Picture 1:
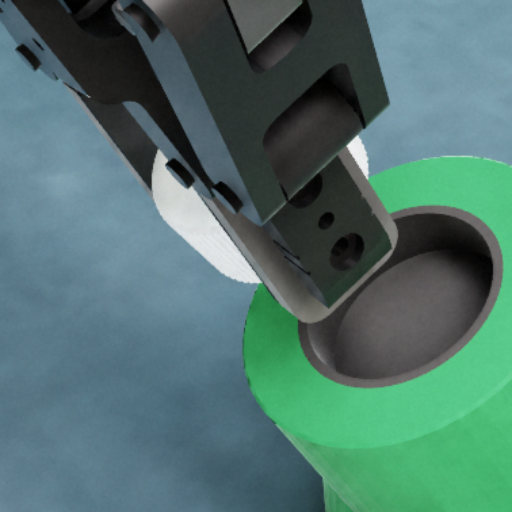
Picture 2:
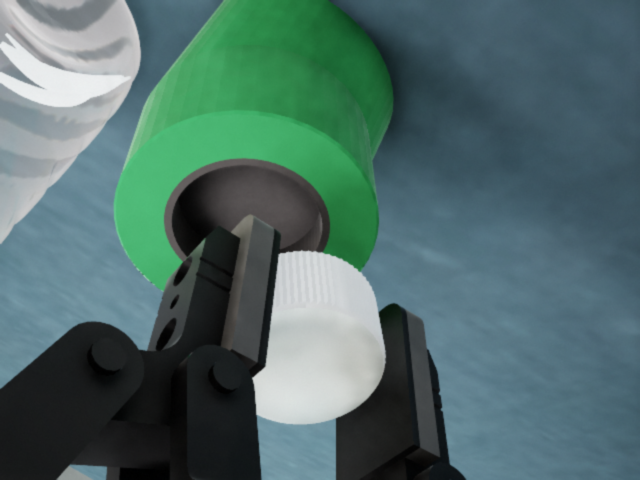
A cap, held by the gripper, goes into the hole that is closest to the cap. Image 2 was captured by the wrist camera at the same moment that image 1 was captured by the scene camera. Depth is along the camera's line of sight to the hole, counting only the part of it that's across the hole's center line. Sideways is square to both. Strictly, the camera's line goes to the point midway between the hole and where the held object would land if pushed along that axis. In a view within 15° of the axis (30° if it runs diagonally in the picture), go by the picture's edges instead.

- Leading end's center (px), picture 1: [284, 199]
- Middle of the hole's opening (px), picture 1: [397, 294]
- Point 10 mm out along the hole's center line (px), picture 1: [372, 260]
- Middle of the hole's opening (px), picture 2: [247, 227]
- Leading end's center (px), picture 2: [300, 312]
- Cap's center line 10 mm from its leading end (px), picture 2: [302, 343]
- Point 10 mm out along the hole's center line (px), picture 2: [244, 255]
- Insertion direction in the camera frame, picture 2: [-0.02, -0.64, 0.77]
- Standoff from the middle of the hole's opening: 21.9 mm
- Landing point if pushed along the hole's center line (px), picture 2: [300, 246]
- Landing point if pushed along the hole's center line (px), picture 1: [341, 273]
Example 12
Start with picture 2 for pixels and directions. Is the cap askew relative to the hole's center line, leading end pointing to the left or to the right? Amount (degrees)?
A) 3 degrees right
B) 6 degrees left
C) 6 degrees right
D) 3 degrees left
D
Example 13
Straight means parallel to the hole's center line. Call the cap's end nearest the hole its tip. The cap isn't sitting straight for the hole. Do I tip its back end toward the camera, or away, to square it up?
Away
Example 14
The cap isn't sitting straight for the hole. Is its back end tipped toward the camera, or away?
Toward
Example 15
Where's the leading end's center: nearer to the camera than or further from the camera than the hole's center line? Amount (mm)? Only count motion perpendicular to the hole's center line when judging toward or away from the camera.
5.0 mm further
